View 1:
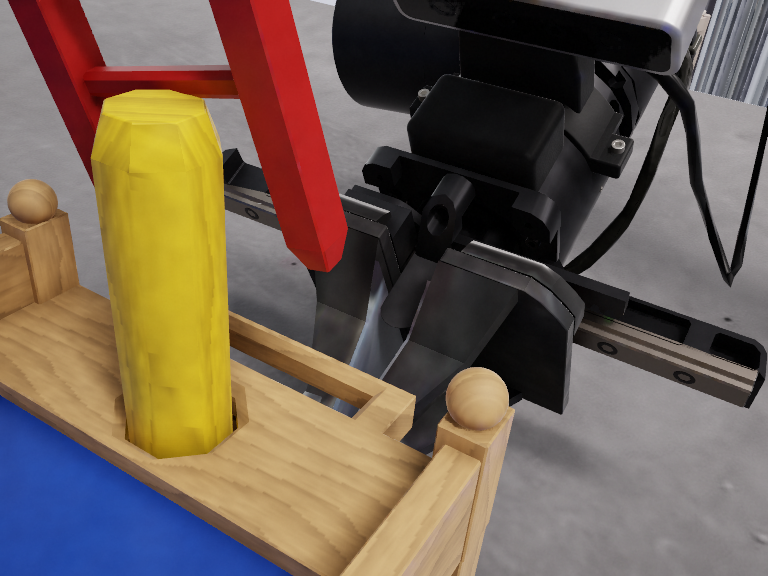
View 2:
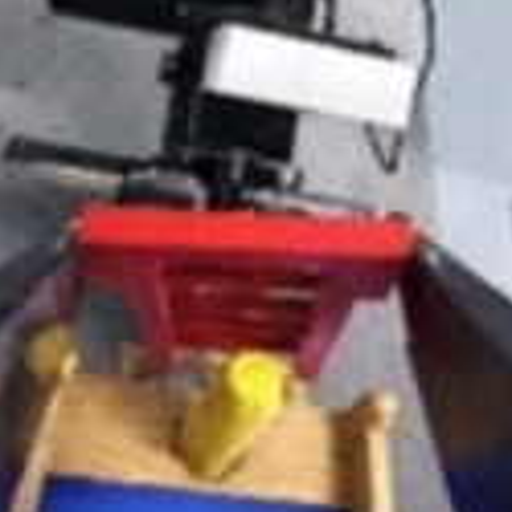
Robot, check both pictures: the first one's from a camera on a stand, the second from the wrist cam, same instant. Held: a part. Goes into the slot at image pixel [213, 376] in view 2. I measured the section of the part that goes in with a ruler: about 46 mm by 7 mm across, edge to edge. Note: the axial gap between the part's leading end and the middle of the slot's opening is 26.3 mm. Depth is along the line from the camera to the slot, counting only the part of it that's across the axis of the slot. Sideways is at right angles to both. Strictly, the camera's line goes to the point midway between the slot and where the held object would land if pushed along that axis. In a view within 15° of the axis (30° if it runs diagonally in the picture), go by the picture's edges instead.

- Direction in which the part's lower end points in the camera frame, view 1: [0.19, 0.81, 0.55]
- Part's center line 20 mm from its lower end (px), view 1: [188, 139]
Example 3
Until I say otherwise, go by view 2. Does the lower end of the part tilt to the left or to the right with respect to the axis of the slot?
Right
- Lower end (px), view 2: [234, 370]
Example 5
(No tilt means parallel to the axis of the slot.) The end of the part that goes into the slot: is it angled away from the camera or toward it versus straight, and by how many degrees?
Away from the camera, 15°
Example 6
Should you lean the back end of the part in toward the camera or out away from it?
away
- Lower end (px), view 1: [229, 250]
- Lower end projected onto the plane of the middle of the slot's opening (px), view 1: [233, 373]
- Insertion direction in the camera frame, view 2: [-0.27, 0.64, 0.72]
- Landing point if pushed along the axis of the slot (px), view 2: [213, 402]
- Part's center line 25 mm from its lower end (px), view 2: [236, 347]
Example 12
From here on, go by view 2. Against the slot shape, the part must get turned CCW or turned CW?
CW
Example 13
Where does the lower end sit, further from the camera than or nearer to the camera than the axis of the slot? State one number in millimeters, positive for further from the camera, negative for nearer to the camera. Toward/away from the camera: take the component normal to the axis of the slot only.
-7.1
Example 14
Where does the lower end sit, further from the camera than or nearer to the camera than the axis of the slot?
Nearer
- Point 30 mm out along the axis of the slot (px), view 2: [237, 337]
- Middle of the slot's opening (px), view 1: [259, 351]
